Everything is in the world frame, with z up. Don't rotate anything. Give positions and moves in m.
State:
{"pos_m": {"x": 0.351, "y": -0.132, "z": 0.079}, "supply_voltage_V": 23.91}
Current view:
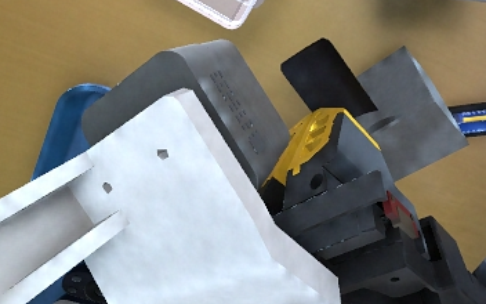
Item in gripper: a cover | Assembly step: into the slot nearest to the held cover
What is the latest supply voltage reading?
23.91 V
